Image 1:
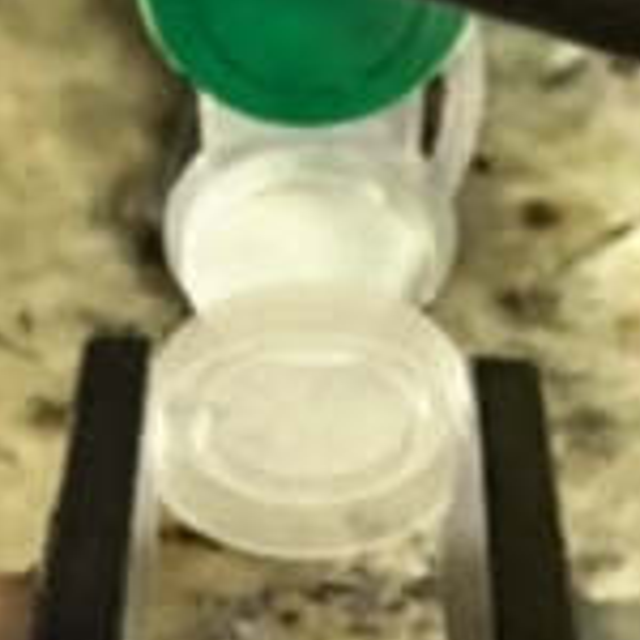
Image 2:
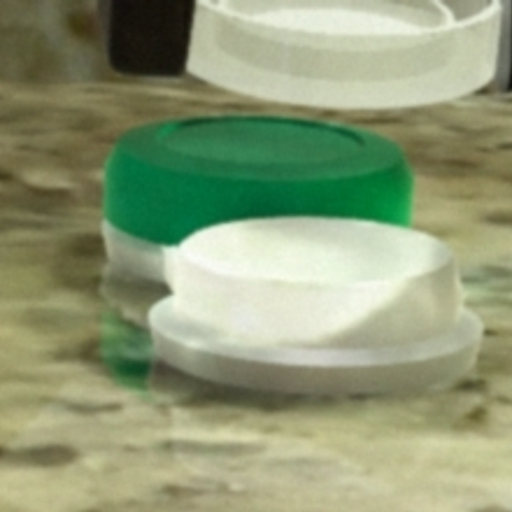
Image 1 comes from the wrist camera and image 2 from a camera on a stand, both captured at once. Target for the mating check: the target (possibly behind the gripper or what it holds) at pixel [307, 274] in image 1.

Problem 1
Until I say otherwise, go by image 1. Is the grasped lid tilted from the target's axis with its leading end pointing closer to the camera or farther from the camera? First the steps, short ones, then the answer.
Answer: Leading end at (308, 400)
10 mm back along its center line: (306, 477)
If it were straight, that would be at (307, 468)
The difference has a component of 8.9 px farther from the camera
At about 7.98 px/mm, that's 8.9 / 7.98 = 1.1 mm
Its rear end leans asin(1.1 / 10) = 6° that way, so its leading end points closer to the camera
Final answer: closer

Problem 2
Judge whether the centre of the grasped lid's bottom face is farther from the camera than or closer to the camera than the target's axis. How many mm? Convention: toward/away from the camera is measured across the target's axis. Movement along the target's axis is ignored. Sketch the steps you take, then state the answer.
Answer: Image 1: leading end at (308, 400), target at (307, 274)
Image 2: leading end at (333, 54), target at (318, 248)
Let g be the gap along the axis, d the offset away from image 1's camera, and s the offset to the right in image 1
s ≈ 0.4 mm
In image 1 it looks 12.2 mm out along the axis: 0.56 g + 0.83 d = 12.2
In image 2 it looks 18.2 mm out along the axis: 0.97 g - 0.25 d + 0.04 s = 18.2
Solving: g = 19.2 mm, d = 1.7 mm
Final answer: farther, 1.7 mm

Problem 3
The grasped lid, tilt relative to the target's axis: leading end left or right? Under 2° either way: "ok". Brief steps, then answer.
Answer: Leading end at (308, 400)
10 mm back along its center line: (306, 477)
If it were straight, that would be at (307, 468)
The difference has a component of 0.2 px left
At about 10.78 px/mm, that's 0.2 / 10.78 = 0.0 mm
Its rear end leans asin(0.0 / 10) = 0° that way
Final answer: ok

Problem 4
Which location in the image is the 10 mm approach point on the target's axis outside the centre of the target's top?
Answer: (306, 330)

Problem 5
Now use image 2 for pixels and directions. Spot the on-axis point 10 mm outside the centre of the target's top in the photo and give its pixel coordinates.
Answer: (322, 146)

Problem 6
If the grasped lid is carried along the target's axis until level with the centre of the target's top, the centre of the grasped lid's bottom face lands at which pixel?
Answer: (325, 253)

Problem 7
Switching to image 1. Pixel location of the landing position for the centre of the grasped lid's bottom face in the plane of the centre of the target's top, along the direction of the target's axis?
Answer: (311, 287)

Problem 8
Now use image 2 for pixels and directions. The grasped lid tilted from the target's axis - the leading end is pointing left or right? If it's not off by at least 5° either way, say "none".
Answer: none

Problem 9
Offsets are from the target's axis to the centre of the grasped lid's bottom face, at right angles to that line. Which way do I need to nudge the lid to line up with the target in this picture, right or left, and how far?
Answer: Left, 0.7 mm

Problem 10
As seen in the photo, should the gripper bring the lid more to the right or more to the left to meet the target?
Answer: It should bring it more to the left.
